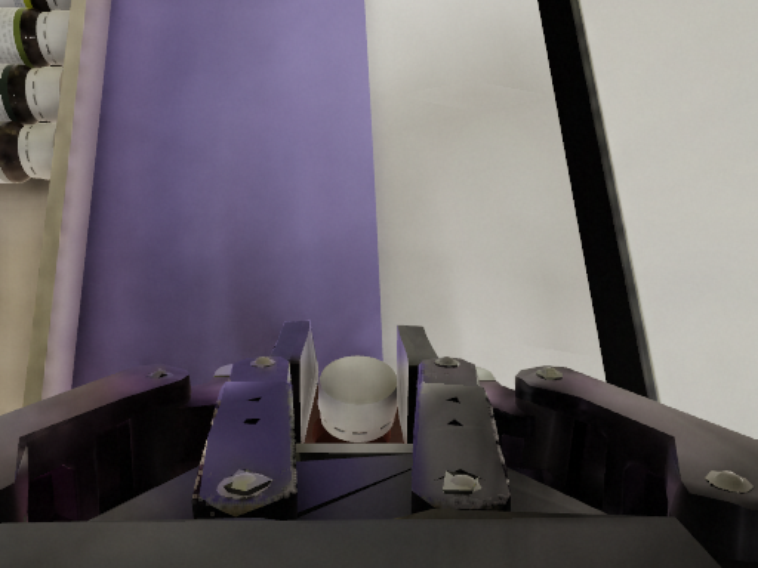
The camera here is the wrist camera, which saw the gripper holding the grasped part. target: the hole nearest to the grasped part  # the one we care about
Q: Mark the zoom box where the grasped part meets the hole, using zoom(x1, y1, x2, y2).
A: zoom(220, 340, 410, 530)
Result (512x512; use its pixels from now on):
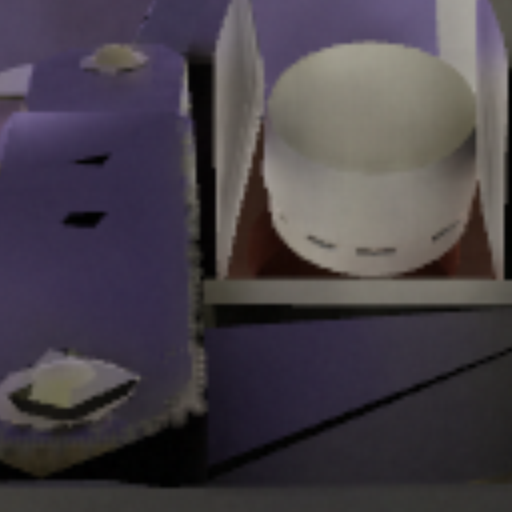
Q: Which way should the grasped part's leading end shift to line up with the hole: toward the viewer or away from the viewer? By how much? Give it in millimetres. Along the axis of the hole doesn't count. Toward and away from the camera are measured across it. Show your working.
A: Leading end at (370, 206), hole at (353, 246)
Gap along the axis ≈ 9.2 mm
Pushed straight in, it lands at (368, 269)
Its miss has a component of 22.7 px toward the viewer
Scale that way ≈ 6.75 px/mm
Offset = 22.7 / 6.75 = 3.4 mm
Answer: away, 3.4 mm
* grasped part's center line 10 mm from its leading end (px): (372, 130)
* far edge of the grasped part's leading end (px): (371, 141)
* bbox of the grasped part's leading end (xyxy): [270, 141, 469, 277]
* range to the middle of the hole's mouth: 19.8 cm
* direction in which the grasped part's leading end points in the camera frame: [-0.04, 0.86, 0.51]
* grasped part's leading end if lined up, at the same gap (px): (355, 183)
